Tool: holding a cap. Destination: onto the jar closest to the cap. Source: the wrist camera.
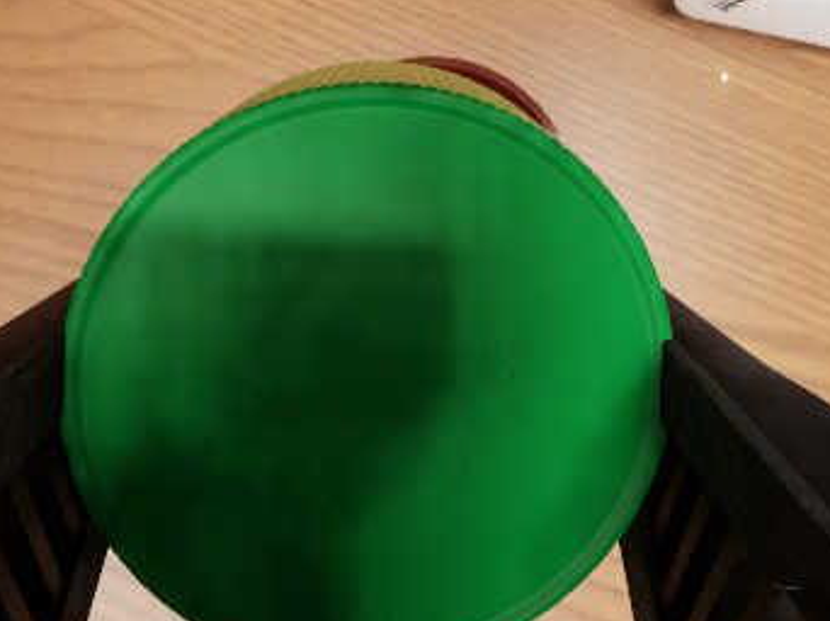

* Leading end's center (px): x=377, y=288
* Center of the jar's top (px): x=434, y=196
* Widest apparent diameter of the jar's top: 300 px
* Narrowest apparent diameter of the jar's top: 289 px
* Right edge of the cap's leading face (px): x=603, y=288
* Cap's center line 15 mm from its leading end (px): x=375, y=343

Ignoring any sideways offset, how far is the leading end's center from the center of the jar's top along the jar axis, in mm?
Hard to tell from nearly end-on: probably 18 to 31 mm. A side view would settle it.
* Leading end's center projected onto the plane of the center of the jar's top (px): x=378, y=273

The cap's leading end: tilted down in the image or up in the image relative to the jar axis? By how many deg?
19.1 degrees up

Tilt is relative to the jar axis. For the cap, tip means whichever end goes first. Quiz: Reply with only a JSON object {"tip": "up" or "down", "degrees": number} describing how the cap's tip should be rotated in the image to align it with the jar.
{"tip": "down", "degrees": 19.1}

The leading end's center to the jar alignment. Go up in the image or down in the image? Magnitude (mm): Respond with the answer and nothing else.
14.6 mm up

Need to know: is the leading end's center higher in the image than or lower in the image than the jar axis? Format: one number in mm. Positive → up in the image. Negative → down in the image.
-14.6

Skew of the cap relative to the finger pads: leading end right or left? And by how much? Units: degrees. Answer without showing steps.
0.9 degrees left
